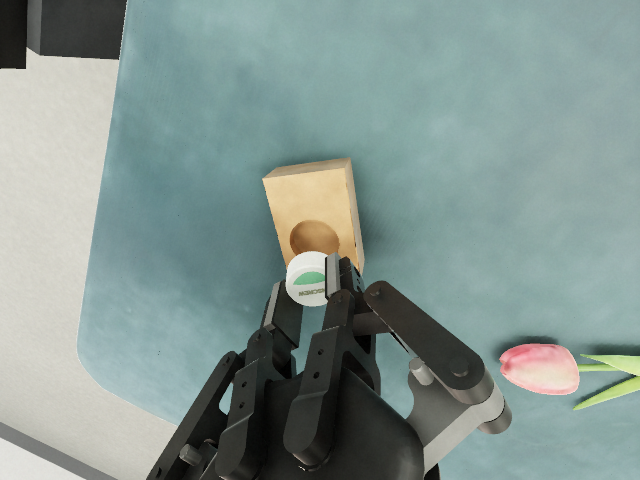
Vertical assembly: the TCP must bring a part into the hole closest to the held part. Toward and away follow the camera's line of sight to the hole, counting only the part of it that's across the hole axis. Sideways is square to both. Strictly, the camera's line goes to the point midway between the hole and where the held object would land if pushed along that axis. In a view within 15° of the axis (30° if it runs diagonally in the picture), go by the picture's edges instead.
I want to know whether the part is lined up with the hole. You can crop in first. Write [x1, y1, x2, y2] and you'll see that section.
[250, 180, 370, 300]
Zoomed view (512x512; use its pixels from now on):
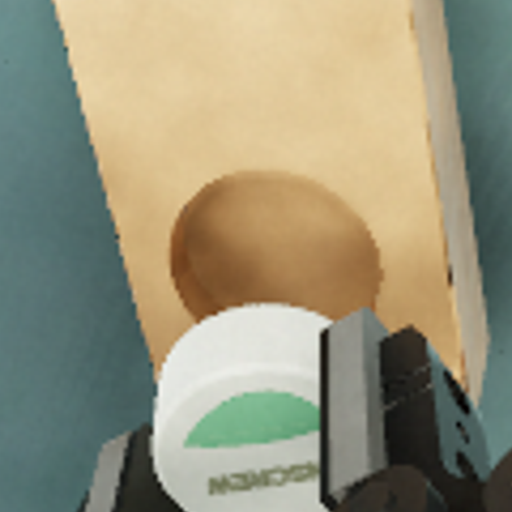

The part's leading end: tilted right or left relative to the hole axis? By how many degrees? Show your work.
Leading end at (268, 394)
10 mm back along its center line: (267, 439)
If it were straight, that would be at (252, 434)
The difference has a component of 15.7 px right
At about 7.27 px/mm, that's 15.7 / 7.27 = 2.2 mm
Its tail end leans asin(2.2 / 10) = 13° that way, so its leading end points left
So: left, 13°

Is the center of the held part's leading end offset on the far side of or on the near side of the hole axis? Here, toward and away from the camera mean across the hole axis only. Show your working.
Leading end at (268, 394), hole at (273, 269)
Gap along the axis ≈ 19.9 mm
Pushed straight in, it lands at (297, 324)
Its miss has a component of 40.9 px to the far side
Scale that way ≈ 5.43 px/mm
Offset = 40.9 / 5.43 = 7.5 mm
So: far side

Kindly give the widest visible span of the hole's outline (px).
218 px

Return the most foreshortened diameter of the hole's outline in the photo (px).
186 px

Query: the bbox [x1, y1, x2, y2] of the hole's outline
[168, 169, 381, 362]

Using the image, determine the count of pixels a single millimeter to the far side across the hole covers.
5.5

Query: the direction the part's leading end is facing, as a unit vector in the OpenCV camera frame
[0.00, -0.53, 0.85]
